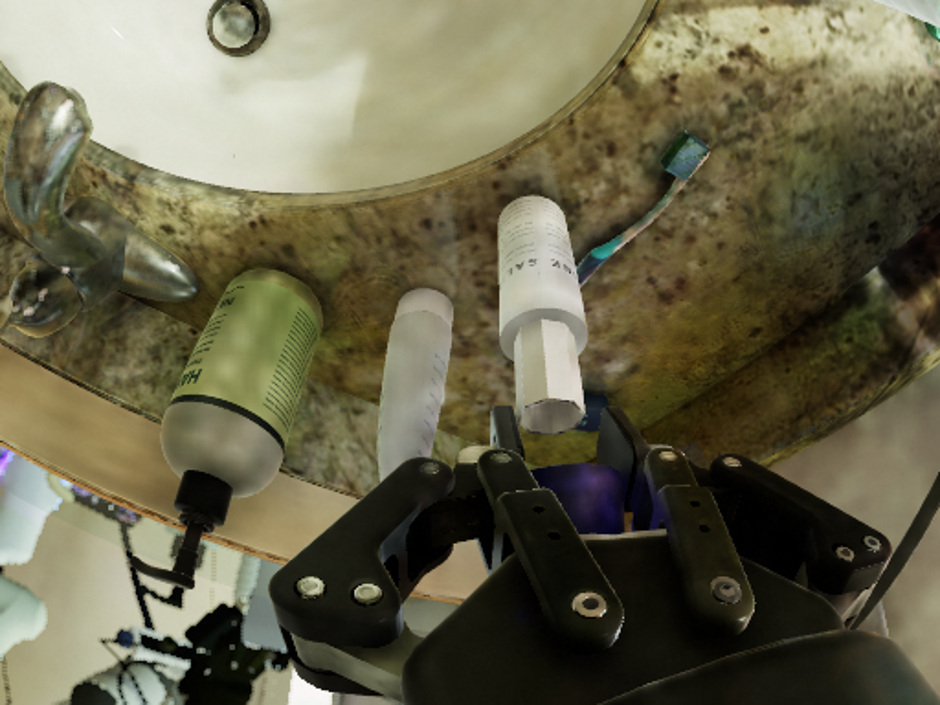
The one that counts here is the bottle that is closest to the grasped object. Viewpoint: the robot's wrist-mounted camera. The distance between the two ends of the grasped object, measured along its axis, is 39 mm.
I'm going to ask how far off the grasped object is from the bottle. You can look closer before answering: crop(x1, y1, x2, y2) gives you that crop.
crop(440, 360, 630, 550)
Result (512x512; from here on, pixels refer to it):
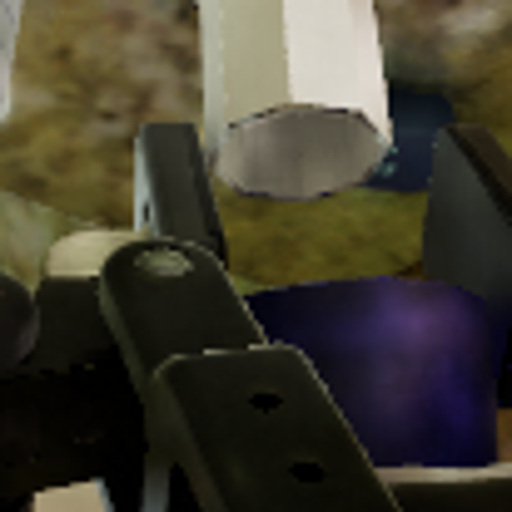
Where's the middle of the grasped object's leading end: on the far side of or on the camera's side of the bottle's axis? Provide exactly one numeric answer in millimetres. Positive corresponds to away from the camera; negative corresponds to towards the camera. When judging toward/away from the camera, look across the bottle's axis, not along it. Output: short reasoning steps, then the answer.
Leading end at (341, 322), bottle at (299, 155)
Gap along the axis ≈ 23.2 mm
Pushed straight on, it lands at (327, 161)
Its miss has a component of 9.1 px away from the camera
Scale that way ≈ 4.23 px/mm
Offset = 9.1 / 4.23 = 2.2 mm
=> +2.2
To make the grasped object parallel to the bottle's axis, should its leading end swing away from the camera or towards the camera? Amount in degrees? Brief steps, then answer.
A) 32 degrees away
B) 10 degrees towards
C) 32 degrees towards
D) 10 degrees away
Leading end at (341, 322)
10 mm back along its center line: (344, 403)
If it were straight, that would be at (346, 399)
The difference has a component of 5.4 px away from the camera
At about 3.19 px/mm, that's 5.4 / 3.19 = 1.7 mm
Its back end leans asin(1.7 / 10) = 10° that way, so its leading end points towards the camera
=> D
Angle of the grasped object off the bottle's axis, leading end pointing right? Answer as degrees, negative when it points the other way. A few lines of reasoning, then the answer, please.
Leading end at (341, 322)
10 mm back along its center line: (344, 403)
If it were straight, that would be at (346, 399)
The difference has a component of 1.9 px left
At about 8.66 px/mm, that's 1.9 / 8.66 = 0.2 mm
Its back end leans asin(0.2 / 10) = 1° that way, so its leading end points right
=> +1
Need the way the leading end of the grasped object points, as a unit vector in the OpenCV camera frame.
[0.02, -0.85, 0.52]
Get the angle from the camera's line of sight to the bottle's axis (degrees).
57 degrees
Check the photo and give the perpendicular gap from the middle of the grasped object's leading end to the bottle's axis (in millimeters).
4.1 mm
